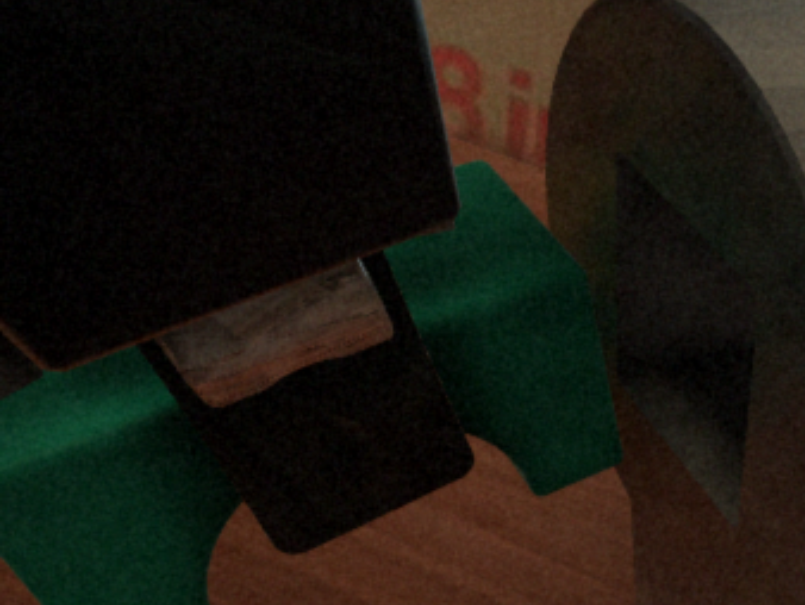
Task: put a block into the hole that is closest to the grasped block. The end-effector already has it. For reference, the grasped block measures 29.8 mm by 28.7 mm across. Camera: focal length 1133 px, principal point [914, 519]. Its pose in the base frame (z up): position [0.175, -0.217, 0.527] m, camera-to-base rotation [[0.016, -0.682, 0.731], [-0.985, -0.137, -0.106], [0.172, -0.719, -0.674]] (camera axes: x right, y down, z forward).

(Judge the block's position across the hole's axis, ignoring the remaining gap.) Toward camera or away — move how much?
19 mm toward the camera.

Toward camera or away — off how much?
19 mm away from the camera.

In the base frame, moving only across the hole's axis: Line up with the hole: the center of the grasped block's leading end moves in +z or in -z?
+z

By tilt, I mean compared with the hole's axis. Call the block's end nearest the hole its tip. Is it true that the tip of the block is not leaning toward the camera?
No

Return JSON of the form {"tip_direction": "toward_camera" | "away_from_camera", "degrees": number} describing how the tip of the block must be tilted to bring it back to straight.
{"tip_direction": "away_from_camera", "degrees": 4.5}

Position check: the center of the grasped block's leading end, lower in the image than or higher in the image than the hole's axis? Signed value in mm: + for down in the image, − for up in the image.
-7

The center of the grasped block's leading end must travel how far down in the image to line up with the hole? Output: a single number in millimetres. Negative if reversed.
+7

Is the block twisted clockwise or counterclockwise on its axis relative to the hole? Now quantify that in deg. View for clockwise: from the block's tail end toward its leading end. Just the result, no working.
1.3° counterclockwise

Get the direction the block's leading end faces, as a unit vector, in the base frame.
[0.61, -0.78, 0.15]

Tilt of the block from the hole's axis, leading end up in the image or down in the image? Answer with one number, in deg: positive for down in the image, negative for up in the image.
-7.1

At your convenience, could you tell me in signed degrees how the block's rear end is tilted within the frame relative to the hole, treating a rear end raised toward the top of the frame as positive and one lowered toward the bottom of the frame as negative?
-7.1°

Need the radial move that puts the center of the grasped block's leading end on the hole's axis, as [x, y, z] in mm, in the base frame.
[-15.0, -11.4, 6.1]

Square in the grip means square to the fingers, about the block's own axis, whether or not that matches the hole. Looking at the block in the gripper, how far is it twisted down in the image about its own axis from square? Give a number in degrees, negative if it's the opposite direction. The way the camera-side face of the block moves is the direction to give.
-0.6
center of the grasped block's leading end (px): [558, 312]
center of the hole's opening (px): [677, 343]
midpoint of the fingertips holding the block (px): [330, 414]
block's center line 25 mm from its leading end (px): [355, 385]
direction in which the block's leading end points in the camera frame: [0.80, -0.41, 0.43]
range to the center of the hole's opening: 13.5 cm
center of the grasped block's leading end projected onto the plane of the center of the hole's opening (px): [606, 302]
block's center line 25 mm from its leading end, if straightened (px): [346, 358]
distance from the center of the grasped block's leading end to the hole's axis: 20 mm
